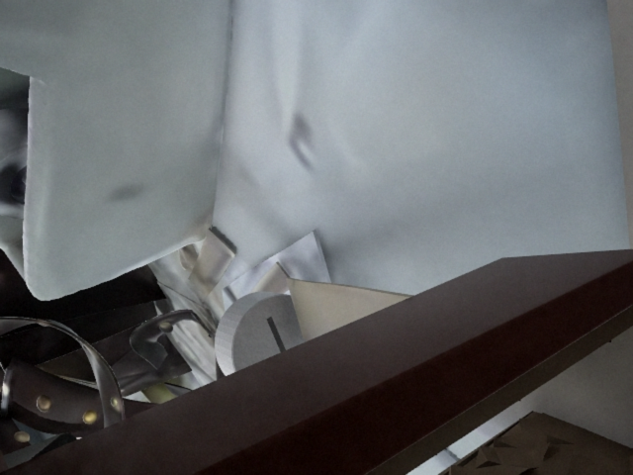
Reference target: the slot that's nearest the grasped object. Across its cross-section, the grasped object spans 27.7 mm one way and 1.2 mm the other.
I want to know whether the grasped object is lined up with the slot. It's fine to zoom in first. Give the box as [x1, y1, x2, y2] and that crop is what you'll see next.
[260, 210, 490, 440]
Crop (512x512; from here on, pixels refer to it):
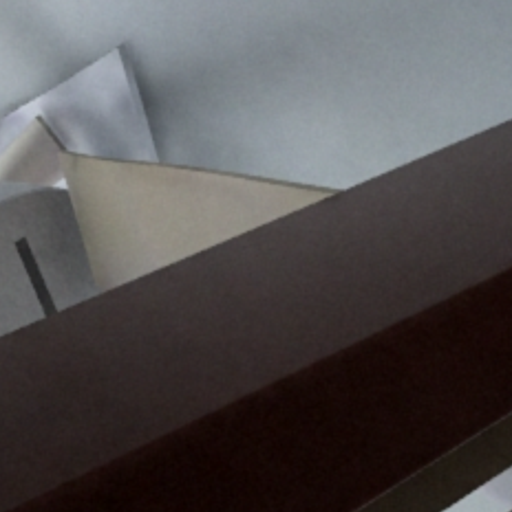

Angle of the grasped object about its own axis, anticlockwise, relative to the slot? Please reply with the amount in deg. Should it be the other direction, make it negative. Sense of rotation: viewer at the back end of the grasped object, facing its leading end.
-8

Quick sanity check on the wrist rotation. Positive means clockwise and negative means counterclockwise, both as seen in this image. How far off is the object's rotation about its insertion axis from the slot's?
8°

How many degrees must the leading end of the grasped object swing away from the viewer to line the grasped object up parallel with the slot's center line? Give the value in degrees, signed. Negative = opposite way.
-16

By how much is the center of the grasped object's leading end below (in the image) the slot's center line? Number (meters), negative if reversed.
-0.0180

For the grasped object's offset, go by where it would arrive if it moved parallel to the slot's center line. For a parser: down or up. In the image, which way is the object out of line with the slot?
up

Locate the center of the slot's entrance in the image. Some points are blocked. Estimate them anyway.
(47, 304)

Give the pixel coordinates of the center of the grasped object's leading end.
(78, 217)

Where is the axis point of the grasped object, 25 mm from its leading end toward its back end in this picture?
(110, 227)

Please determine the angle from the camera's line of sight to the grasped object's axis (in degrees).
13

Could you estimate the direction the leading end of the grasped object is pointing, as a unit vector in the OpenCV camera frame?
[-0.26, 0.07, 0.96]

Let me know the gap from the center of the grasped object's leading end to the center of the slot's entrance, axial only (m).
0.0031

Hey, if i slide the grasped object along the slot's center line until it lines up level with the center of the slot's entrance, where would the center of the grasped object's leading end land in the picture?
(71, 215)
